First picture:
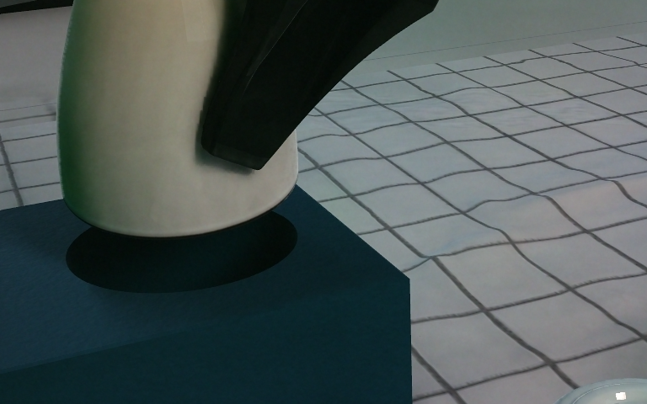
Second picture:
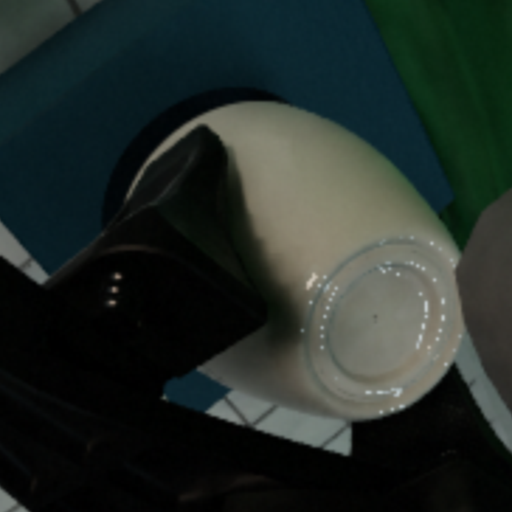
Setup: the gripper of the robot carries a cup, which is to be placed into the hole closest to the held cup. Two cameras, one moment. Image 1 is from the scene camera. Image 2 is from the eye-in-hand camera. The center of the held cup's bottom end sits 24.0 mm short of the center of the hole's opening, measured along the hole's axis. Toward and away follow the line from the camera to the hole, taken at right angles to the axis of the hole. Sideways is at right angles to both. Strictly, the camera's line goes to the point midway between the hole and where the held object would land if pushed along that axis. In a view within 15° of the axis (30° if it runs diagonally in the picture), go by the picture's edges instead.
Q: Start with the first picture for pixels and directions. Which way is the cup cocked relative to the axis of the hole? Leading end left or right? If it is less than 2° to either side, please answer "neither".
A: neither
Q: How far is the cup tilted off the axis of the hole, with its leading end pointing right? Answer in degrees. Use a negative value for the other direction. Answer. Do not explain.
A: -1
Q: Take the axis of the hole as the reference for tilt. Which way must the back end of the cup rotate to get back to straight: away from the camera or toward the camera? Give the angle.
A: Away from the camera, 11°
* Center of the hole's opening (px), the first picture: (182, 242)
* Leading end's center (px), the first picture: (181, 177)
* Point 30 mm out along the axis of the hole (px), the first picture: (173, 158)
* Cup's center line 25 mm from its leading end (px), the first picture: (175, 109)
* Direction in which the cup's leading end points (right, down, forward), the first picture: [0.00, 0.84, 0.54]
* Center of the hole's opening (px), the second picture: (221, 206)
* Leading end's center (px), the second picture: (248, 233)
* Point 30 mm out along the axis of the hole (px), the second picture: (265, 247)
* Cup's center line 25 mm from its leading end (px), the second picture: (284, 257)
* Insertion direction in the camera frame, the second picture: [-0.51, -0.26, 0.82]
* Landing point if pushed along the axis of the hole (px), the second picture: (214, 201)
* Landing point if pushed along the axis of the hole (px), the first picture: (188, 245)
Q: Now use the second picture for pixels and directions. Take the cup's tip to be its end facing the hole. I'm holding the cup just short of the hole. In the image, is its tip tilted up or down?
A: Down
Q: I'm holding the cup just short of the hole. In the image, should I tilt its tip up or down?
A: Up
